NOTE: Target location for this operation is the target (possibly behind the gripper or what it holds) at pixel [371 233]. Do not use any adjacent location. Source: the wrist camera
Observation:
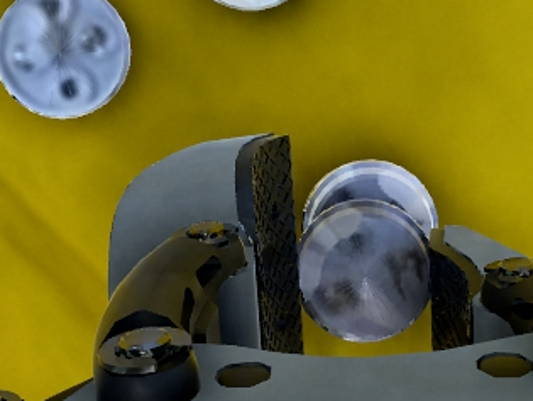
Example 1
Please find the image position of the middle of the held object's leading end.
(363, 267)
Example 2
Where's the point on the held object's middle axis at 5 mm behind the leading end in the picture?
(364, 274)
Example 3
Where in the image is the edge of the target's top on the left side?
(309, 238)
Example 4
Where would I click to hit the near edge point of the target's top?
(366, 172)
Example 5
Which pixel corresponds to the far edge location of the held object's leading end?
(369, 337)
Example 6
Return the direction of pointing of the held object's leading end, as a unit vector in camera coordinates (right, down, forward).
[0.01, -0.04, 1.00]
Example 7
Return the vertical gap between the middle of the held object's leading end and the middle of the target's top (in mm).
3.7 mm
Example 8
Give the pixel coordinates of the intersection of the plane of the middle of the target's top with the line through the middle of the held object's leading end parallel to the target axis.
(363, 262)
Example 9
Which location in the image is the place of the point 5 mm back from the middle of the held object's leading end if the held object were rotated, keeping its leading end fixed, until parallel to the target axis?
(364, 276)
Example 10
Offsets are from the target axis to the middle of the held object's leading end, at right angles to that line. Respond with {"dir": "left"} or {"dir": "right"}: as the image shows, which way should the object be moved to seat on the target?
{"dir": "right"}
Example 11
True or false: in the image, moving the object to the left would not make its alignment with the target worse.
False
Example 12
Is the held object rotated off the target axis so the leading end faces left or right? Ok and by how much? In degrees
0°
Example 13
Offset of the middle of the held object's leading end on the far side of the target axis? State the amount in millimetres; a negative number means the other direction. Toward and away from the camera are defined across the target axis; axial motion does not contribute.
5.3
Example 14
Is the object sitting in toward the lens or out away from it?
out
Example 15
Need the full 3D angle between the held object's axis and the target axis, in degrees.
3°
